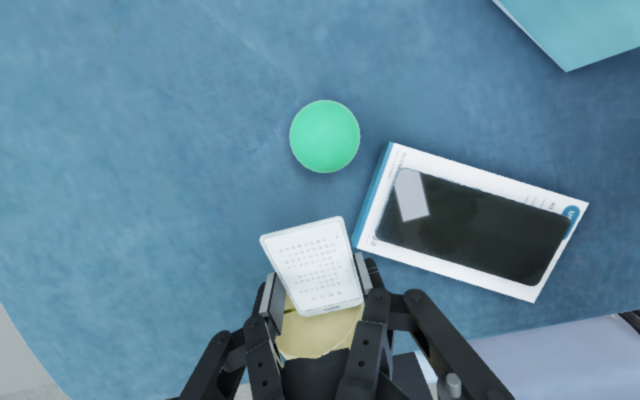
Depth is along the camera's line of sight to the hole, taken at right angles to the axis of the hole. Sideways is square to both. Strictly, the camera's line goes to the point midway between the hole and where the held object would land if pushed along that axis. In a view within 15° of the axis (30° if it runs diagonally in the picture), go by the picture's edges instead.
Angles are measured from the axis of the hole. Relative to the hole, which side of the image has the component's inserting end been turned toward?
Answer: Left
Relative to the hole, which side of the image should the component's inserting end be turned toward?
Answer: Right
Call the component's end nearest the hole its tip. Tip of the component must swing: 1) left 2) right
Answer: 2
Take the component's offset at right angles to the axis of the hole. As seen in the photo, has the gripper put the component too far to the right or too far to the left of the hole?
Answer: It has put it too far to the right.
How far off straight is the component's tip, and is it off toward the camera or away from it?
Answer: 3°, away from the camera
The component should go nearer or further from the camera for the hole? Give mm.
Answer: Further, 17.6 mm.
